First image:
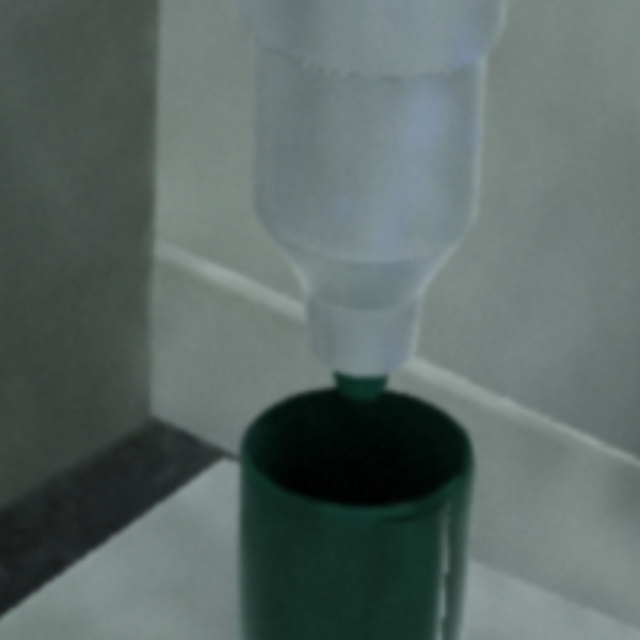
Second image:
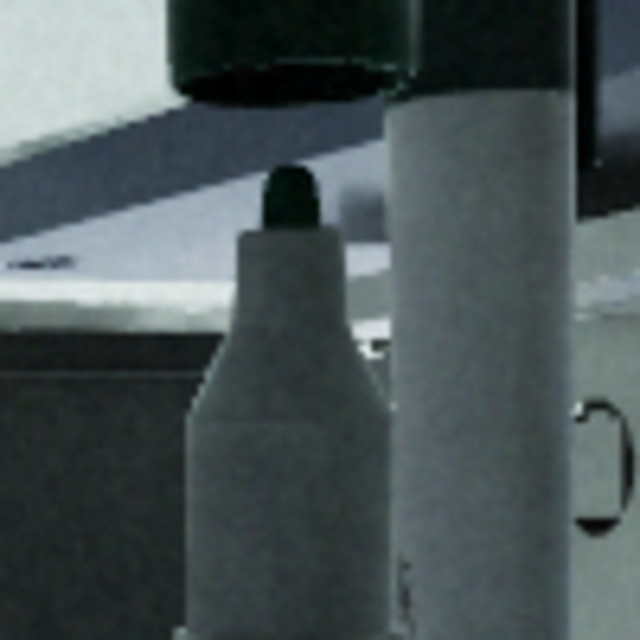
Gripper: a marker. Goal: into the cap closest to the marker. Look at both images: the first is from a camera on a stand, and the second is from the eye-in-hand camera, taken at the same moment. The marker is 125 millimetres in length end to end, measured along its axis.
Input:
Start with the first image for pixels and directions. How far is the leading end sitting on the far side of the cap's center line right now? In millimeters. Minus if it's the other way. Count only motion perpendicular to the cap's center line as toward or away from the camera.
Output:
-0.5

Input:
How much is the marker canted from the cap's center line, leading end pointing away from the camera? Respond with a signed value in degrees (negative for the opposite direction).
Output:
3.1

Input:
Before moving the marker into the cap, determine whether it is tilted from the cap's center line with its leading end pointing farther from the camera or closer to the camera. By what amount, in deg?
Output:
3.1 deg farther

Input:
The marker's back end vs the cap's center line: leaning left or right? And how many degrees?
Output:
1.7 deg left

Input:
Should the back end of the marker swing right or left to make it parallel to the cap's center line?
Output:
Right
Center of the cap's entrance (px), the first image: (360, 448)
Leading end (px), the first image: (360, 394)
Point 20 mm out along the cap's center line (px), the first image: (378, 203)
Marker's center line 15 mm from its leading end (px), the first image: (366, 214)
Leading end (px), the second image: (290, 164)
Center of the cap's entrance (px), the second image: (292, 83)
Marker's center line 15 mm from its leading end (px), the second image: (291, 403)
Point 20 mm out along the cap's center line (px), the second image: (303, 404)
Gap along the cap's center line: 4.9 mm
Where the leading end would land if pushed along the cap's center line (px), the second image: (287, 85)
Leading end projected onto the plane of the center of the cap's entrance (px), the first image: (356, 451)
